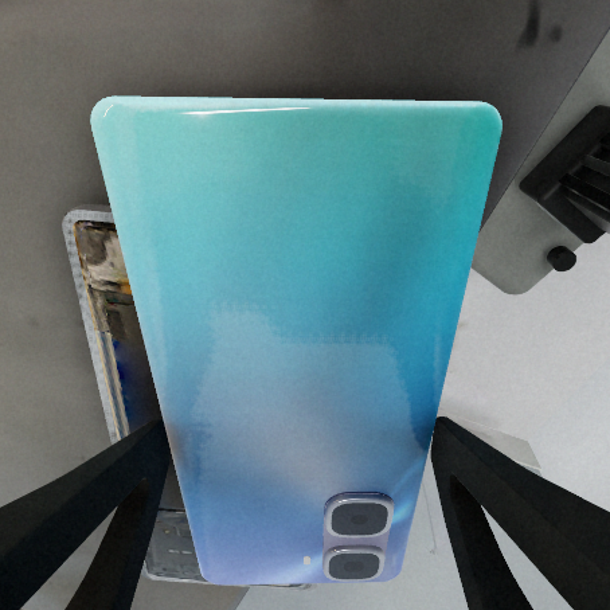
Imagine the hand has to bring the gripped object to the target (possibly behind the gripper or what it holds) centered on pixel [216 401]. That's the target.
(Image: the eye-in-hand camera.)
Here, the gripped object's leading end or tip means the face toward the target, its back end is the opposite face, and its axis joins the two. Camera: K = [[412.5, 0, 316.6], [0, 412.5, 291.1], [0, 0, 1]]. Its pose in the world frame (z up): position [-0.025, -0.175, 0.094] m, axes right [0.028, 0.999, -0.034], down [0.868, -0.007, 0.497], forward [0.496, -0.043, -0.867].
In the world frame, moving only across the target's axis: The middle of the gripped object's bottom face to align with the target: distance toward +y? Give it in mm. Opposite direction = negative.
-25
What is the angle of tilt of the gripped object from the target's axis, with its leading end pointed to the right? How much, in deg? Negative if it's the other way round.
-3
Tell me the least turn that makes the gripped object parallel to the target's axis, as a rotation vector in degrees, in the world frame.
[3, -1, 0]
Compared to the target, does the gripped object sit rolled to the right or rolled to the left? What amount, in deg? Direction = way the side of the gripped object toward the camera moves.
left, 5 degrees
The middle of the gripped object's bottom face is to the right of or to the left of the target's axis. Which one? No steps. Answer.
right
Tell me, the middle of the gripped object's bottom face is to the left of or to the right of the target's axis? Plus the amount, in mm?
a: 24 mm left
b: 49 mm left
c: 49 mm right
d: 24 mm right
d
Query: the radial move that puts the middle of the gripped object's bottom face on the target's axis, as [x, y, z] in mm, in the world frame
[-1.8, -24.7, 0.0]
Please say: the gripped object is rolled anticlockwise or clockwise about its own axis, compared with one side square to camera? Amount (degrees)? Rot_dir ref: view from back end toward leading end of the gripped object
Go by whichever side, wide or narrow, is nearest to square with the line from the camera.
anticlockwise, 1 degree
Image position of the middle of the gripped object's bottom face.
[301, 426]
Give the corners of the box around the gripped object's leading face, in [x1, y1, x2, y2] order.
[84, 95, 508, 580]
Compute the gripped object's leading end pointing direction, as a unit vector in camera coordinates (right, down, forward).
[-0.02, -0.51, 0.86]
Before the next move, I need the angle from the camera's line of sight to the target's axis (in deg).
47 degrees
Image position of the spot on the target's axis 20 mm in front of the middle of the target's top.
[196, 461]
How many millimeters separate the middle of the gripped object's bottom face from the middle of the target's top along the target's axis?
7 mm
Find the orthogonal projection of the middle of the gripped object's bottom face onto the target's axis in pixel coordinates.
[209, 421]
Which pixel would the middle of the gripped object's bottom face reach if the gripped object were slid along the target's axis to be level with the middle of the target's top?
[302, 406]
